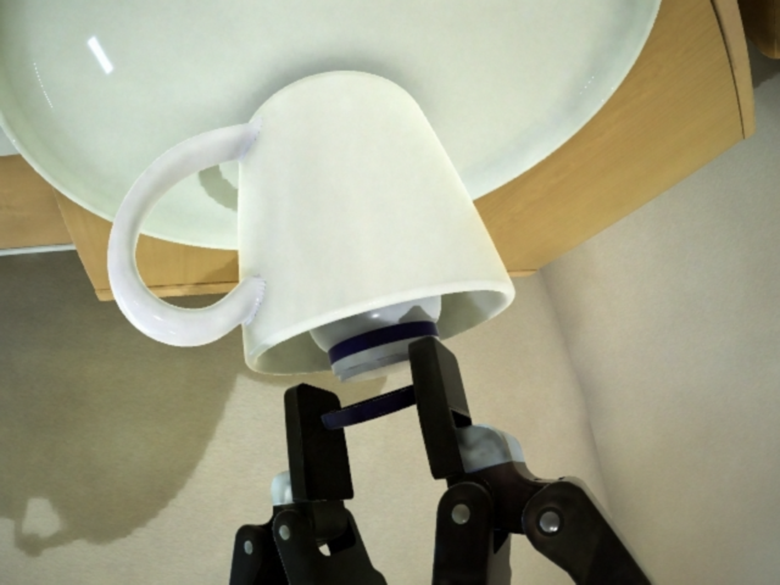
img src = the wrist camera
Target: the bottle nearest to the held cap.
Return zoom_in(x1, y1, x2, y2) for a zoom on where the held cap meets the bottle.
zoom_in(240, 270, 510, 540)
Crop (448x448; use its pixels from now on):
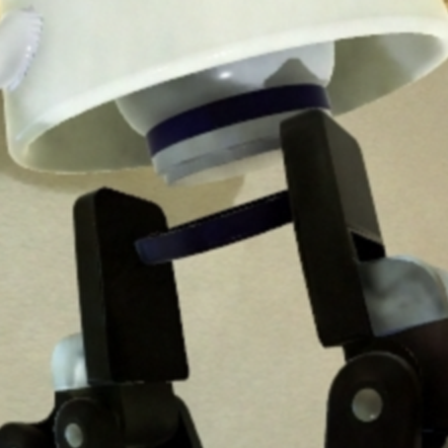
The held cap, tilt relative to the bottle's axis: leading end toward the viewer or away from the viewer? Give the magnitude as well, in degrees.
toward, 3 degrees
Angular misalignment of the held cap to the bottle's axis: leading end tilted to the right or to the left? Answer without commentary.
left
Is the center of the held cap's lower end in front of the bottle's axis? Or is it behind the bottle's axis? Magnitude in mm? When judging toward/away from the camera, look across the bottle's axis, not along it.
Unclear from this view: probably between 25.0 mm in front and 6.0 mm in front. I'd look again from closer, or from another side.
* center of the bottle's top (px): (249, 166)
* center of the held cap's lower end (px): (235, 208)
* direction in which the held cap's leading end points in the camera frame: [-0.32, -0.92, 0.23]
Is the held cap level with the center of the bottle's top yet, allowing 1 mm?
no
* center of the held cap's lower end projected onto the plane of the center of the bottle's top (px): (224, 168)
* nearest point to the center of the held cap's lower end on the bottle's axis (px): (260, 203)
